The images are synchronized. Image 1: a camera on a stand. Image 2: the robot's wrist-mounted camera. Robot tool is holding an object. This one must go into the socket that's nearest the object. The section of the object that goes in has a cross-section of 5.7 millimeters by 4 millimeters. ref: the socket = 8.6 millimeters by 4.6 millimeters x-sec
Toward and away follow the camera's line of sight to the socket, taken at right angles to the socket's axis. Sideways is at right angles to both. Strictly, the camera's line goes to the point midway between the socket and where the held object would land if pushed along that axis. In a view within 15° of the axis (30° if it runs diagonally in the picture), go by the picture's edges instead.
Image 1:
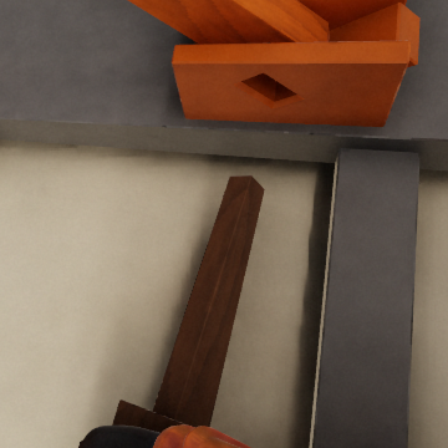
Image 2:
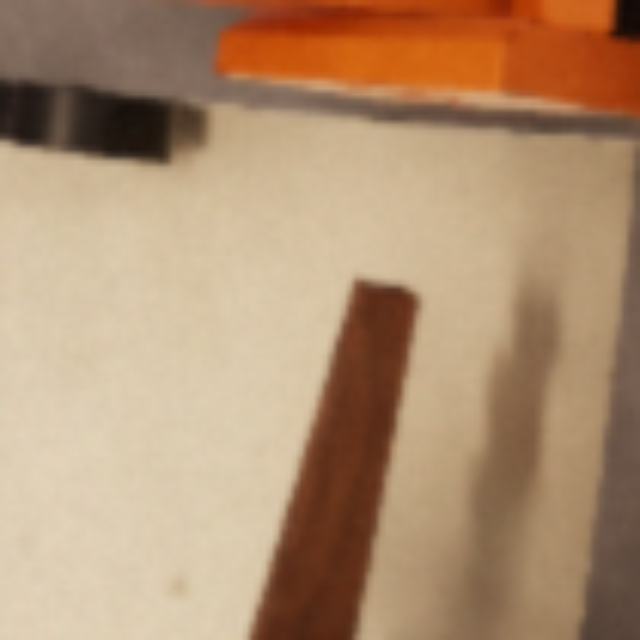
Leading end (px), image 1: (247, 181)
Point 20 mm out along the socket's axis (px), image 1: (255, 200)
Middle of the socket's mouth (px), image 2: (404, 92)
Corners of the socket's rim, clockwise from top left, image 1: (238, 84), (262, 75), (298, 97), (273, 105)
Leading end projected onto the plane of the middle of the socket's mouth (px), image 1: (258, 95)
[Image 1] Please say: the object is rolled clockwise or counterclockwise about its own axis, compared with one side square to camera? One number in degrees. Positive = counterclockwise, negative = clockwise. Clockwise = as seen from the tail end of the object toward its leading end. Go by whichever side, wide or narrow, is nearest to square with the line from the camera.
32
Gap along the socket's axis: 0.0163 m
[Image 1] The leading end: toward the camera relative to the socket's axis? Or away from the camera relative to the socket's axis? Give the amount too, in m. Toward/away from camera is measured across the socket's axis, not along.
0.0016 m away
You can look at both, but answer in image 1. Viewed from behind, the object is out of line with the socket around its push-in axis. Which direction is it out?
Clockwise
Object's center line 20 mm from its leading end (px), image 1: (216, 294)
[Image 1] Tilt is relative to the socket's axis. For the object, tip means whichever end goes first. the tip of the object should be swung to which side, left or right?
left
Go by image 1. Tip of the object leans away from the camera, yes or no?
Yes
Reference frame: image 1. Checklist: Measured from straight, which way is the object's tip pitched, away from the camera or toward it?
The tip is pitched 4° away from the camera.
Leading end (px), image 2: (387, 286)
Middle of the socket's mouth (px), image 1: (268, 90)
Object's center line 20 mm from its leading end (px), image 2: (334, 508)
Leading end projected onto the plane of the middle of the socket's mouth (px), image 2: (405, 93)
